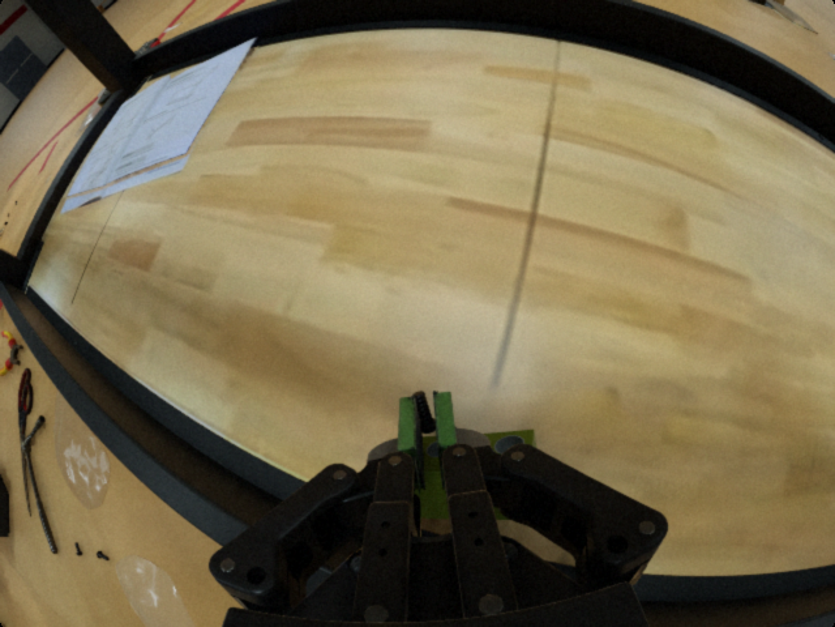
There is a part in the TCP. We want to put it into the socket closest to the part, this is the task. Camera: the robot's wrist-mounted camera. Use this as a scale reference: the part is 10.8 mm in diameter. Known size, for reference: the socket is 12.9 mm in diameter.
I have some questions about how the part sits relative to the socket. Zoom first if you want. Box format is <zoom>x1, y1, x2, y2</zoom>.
<zoom>370, 390, 510, 530</zoom>
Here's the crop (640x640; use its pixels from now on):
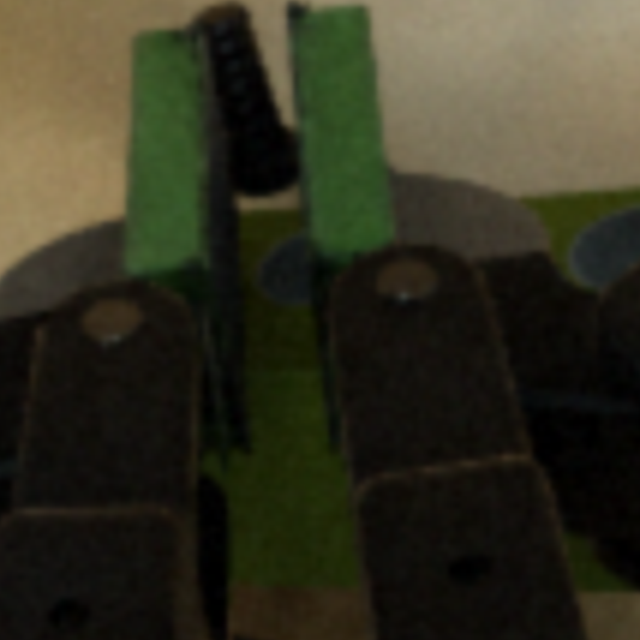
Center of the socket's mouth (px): (319, 263)
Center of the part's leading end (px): (272, 183)
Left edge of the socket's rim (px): (259, 282)
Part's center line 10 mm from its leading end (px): (245, 97)
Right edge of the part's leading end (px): (317, 169)
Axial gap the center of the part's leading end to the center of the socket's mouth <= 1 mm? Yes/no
No
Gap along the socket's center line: 1.09 cm
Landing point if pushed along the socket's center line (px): (299, 267)
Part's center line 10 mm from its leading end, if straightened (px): (246, 101)
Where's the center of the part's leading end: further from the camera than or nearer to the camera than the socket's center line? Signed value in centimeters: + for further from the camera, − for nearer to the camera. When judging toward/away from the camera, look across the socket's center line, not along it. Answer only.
+0.05
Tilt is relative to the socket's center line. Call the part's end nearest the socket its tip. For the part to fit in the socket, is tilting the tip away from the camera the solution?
Yes
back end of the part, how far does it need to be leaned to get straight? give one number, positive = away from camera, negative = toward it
-5°
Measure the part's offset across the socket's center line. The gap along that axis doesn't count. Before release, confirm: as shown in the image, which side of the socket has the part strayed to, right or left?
Left
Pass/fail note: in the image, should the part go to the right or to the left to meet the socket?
To the right
